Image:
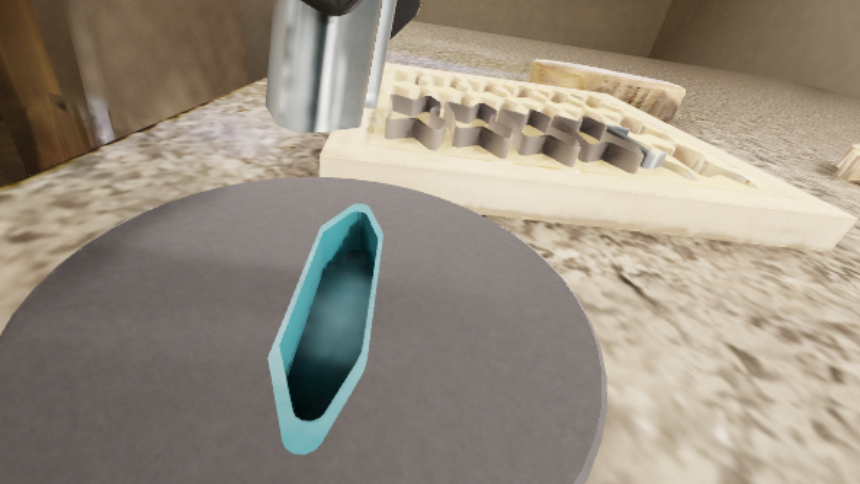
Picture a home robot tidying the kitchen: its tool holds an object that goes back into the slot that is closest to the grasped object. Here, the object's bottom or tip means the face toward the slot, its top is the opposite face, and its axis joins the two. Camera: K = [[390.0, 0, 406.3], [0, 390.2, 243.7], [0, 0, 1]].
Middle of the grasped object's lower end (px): [335, 106]
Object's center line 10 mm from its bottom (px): [344, 45]
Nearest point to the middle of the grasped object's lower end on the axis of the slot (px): [346, 121]

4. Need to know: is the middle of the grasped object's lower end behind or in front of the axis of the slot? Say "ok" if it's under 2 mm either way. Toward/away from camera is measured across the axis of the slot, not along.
Behind

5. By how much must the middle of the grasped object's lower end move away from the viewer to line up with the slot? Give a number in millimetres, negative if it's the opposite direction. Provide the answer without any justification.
-8.3
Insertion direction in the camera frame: [-0.13, 0.83, 0.54]
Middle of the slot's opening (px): [338, 282]

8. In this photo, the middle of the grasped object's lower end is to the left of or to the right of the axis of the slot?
Left

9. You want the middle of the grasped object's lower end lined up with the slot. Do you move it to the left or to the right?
Right

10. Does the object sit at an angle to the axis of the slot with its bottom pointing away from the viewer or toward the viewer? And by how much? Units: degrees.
Toward, 8 degrees
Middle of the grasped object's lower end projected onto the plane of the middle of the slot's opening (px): [330, 258]
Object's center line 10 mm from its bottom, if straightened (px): [337, 44]
